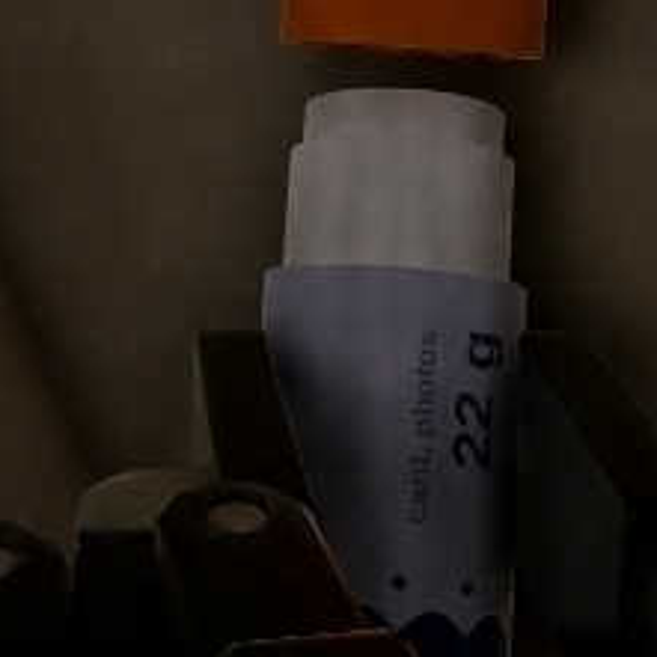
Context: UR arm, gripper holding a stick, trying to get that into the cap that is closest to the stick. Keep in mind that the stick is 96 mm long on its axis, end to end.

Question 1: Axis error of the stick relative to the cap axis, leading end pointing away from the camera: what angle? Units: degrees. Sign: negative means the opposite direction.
14
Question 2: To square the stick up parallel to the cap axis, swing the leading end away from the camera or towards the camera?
Towards
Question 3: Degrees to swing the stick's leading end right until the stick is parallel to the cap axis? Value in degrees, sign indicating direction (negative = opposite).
1
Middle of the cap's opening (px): (409, 50)
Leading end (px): (404, 112)
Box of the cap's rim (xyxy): [293, 41, 527, 58]
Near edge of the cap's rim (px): (409, 47)
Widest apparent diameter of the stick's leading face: 198 px
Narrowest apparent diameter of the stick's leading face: 46 px
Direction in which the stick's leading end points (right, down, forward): [0.09, -0.98, 0.19]
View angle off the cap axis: 89°
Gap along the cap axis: 6.6 mm
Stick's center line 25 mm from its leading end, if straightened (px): (384, 346)
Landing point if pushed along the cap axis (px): (409, 50)
